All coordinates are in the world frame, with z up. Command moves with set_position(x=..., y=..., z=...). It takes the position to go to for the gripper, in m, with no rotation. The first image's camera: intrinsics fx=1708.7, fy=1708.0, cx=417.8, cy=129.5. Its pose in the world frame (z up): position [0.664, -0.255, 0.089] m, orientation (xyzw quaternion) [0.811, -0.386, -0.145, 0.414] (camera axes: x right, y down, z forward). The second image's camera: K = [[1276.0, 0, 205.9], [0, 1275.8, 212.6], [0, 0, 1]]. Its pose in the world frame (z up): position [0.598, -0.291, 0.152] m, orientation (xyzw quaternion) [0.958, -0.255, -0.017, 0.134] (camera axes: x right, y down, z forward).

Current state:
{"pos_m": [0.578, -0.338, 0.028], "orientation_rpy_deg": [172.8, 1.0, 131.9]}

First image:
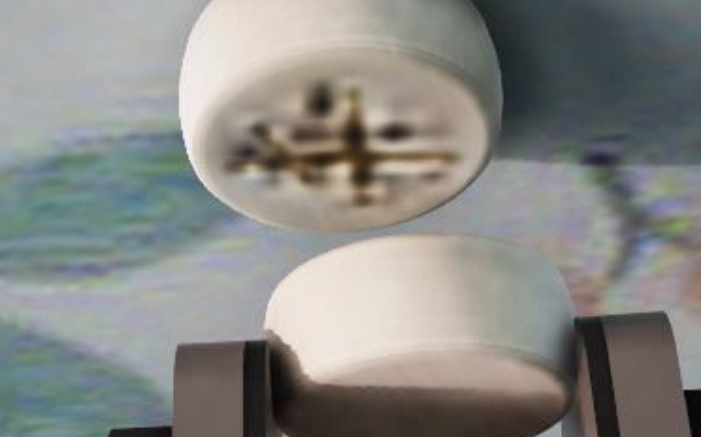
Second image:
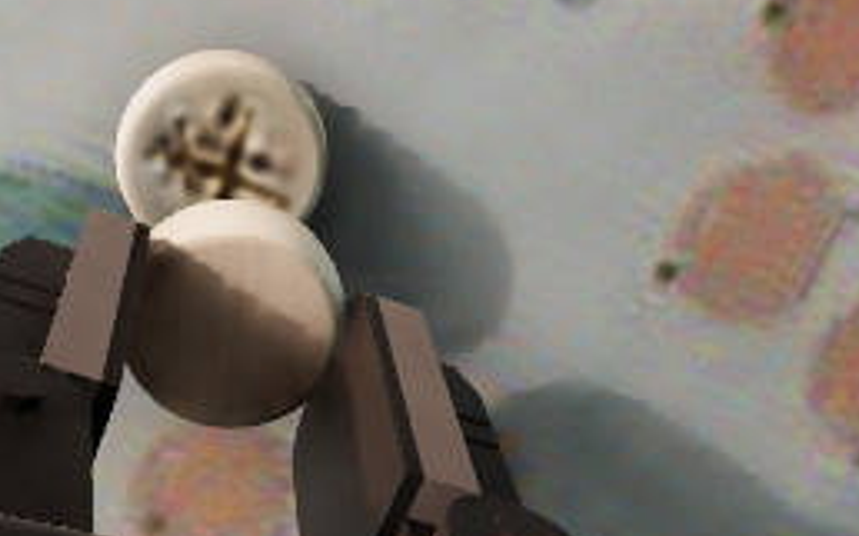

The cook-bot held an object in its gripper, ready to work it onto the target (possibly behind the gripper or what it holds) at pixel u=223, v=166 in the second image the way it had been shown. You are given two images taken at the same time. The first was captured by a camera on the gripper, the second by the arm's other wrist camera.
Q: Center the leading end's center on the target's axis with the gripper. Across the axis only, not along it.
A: set_position(x=0.584, y=-0.326, z=0.028)
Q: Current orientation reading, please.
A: [172.8, 1.0, 131.9]
